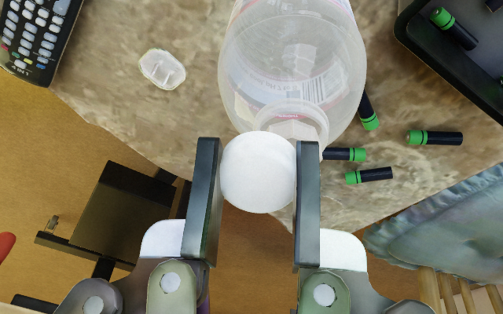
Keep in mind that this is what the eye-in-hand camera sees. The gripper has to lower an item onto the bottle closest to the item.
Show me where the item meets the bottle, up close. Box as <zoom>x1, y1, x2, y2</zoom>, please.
<zoom>150, 40, 360, 250</zoom>
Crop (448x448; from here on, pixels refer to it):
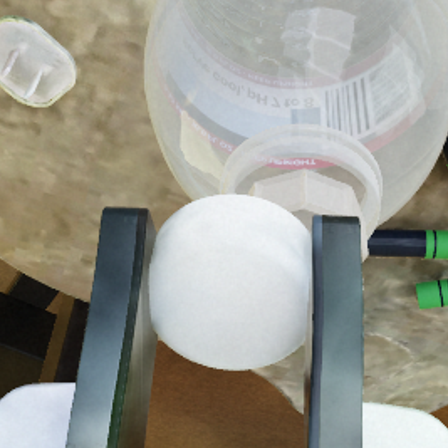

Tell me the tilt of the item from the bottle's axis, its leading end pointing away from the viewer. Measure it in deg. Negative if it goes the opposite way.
11

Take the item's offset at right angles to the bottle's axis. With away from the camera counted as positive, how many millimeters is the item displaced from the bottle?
0.8 mm

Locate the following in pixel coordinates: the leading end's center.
[234, 266]

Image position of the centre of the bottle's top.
[299, 251]

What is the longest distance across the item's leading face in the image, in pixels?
169 px

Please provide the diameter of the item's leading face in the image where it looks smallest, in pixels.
137 px

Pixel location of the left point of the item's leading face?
[150, 262]

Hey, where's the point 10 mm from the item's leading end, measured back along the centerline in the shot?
[229, 306]

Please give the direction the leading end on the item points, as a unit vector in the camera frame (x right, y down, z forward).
[0.09, -0.56, 0.82]

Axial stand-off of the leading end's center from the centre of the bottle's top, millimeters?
3.1 mm

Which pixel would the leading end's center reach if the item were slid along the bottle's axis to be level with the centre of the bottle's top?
[235, 252]

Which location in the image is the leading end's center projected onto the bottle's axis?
[299, 265]

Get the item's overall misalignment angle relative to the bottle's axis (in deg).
11°
